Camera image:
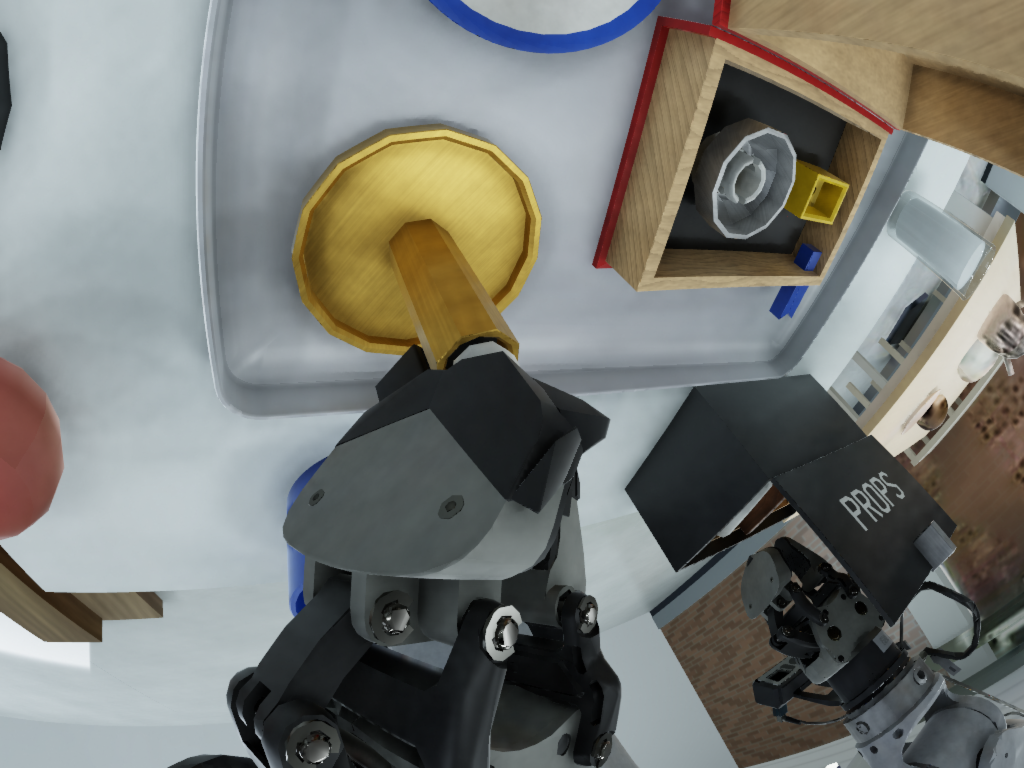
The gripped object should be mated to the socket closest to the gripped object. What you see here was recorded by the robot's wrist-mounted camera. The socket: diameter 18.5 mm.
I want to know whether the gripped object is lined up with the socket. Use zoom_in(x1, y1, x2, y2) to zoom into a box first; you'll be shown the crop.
zoom_in(380, 270, 510, 400)
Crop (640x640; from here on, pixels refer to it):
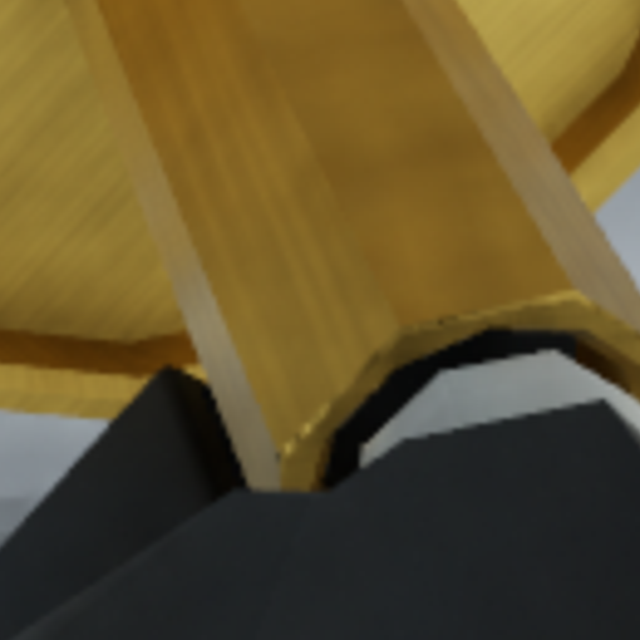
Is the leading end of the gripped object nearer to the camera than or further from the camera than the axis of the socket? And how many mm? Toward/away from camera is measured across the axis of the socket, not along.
nearer, 4.4 mm
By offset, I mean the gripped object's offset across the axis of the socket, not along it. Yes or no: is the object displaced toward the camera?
Yes
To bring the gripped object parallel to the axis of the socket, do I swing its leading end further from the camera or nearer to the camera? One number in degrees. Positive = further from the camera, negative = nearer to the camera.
+2
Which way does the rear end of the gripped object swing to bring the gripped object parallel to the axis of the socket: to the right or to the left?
right
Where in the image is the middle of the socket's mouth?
(487, 475)
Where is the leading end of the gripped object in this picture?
(494, 457)
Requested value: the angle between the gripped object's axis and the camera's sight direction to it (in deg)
48 deg
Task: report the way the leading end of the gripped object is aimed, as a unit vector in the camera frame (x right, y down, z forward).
[-0.33, -0.71, 0.62]
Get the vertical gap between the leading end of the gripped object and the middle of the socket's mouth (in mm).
3.2 mm
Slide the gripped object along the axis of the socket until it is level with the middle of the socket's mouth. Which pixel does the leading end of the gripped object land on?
(474, 418)
